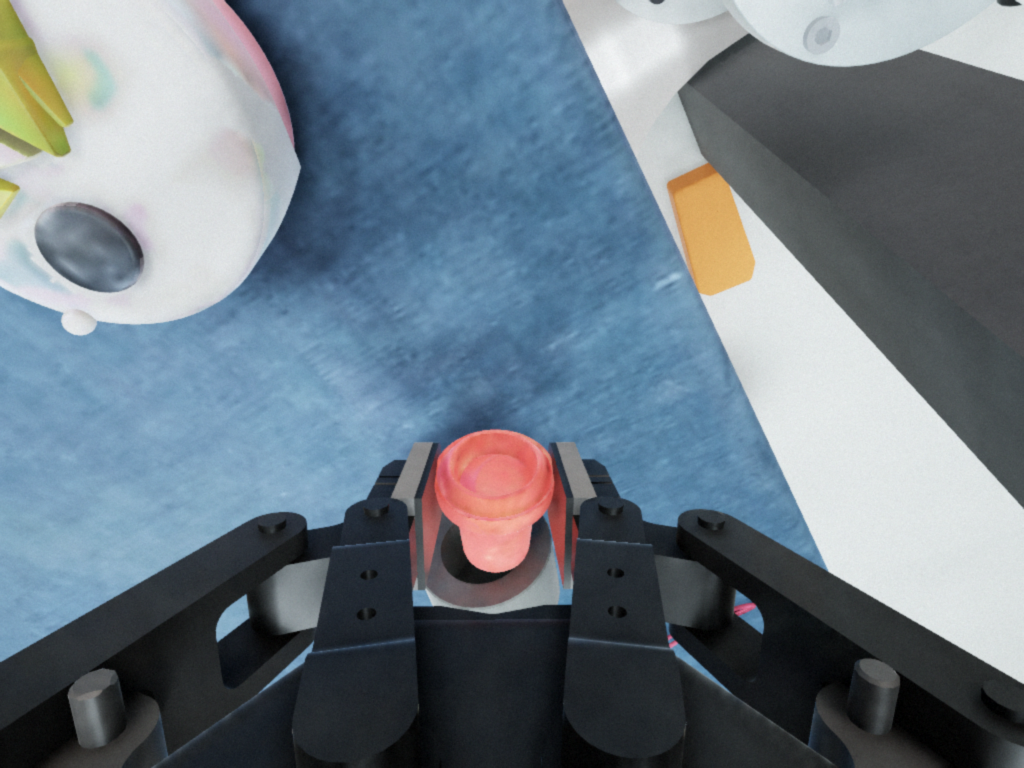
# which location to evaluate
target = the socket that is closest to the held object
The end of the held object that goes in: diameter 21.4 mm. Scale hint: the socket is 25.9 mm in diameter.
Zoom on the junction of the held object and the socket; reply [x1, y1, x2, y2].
[360, 430, 620, 690]
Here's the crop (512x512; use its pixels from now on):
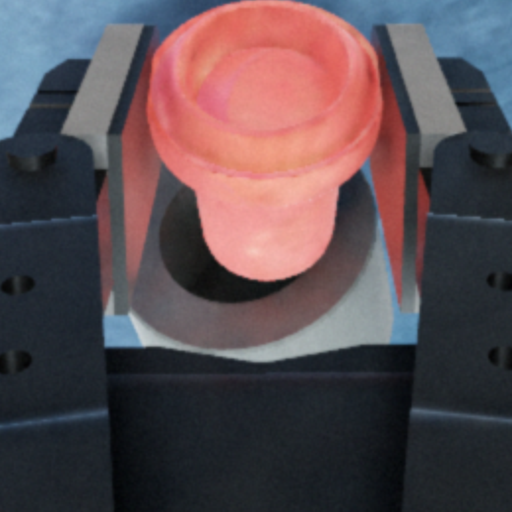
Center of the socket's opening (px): (242,225)
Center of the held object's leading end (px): (268,229)
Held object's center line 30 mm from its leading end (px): (265,92)
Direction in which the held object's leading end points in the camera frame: [0.00, 0.78, 0.63]
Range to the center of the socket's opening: 17.8 cm
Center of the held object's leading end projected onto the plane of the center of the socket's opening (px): (271,242)
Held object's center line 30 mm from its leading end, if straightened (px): (230,95)

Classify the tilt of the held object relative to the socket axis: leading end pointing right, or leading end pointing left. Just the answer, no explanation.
Left

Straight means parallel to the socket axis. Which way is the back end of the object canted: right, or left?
It's canted right.

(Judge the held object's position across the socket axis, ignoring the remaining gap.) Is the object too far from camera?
No
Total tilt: 9 degrees
